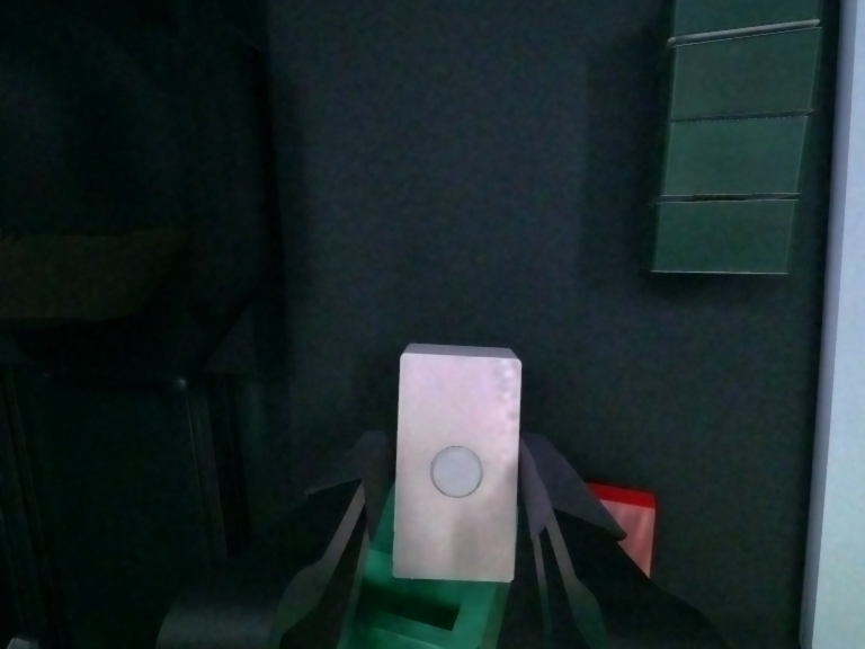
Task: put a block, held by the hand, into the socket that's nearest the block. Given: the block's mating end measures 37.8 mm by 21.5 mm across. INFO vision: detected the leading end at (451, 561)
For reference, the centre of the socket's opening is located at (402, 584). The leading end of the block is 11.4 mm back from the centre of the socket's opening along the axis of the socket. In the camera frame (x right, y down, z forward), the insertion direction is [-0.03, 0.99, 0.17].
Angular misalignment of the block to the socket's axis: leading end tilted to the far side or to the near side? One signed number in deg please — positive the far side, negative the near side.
-4

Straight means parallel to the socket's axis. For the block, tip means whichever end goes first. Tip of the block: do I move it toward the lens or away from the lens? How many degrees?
Away from the lens, 4°

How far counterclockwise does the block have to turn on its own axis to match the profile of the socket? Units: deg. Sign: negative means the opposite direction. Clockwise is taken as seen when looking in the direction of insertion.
-16

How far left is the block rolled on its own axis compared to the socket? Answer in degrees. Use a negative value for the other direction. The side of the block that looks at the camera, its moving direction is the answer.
-16

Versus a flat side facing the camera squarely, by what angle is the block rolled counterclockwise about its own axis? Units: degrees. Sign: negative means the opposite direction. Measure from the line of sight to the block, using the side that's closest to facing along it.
2

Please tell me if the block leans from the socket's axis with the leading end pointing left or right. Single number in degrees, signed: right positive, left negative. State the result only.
-1

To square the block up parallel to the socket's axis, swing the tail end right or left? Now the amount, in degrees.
Left, 1°

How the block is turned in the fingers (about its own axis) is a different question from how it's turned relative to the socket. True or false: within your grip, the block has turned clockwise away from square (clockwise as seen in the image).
False

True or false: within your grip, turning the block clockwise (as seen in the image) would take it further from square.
False

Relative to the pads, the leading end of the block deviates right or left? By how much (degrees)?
Left, 1°

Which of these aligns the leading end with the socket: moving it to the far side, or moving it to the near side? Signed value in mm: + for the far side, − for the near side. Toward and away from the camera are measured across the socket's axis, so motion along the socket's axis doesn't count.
2.7
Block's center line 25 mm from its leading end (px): (454, 489)
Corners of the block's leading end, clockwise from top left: (399, 540), (503, 547), (511, 586), (391, 578)
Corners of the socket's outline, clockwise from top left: (363, 547), (472, 574), (451, 631), (327, 595)
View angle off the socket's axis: 51°
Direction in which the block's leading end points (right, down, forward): [-0.05, 0.99, 0.10]
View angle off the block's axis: 58°
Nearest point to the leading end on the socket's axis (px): (403, 554)
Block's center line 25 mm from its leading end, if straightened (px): (453, 492)
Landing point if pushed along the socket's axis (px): (450, 591)
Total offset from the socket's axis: 16.4 mm
